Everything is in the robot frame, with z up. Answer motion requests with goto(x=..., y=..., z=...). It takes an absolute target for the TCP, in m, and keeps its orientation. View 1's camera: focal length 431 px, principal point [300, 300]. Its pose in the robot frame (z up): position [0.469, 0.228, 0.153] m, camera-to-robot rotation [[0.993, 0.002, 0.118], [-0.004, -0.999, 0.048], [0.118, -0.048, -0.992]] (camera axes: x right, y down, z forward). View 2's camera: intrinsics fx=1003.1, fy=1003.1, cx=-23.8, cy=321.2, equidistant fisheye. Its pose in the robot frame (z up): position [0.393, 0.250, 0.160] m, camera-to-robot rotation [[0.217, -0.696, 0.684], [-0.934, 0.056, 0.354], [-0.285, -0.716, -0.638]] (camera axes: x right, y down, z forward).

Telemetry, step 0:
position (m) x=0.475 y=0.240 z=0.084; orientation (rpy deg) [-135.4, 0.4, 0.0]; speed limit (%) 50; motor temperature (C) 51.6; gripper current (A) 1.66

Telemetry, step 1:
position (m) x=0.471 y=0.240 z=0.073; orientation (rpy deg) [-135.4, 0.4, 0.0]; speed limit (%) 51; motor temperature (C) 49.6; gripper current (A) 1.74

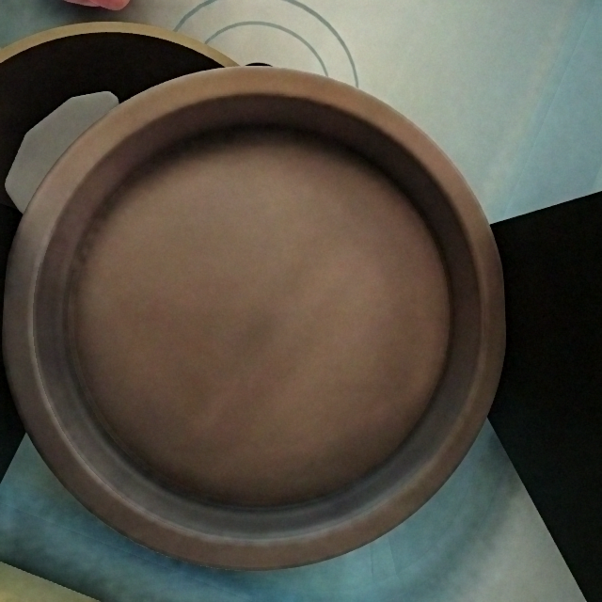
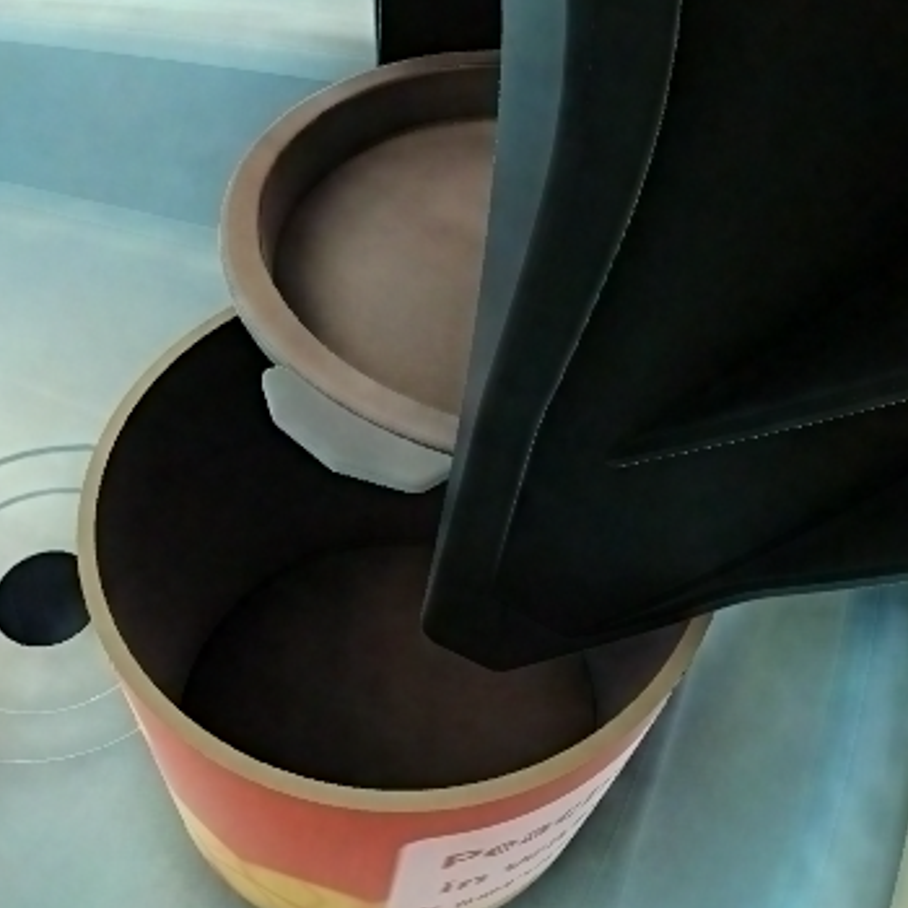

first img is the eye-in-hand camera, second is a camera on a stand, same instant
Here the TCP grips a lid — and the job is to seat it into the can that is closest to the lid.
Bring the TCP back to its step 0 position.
goto(x=0.475, y=0.240, z=0.084)

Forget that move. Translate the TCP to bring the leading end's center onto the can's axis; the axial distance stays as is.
goto(x=0.448, y=0.256, z=0.073)
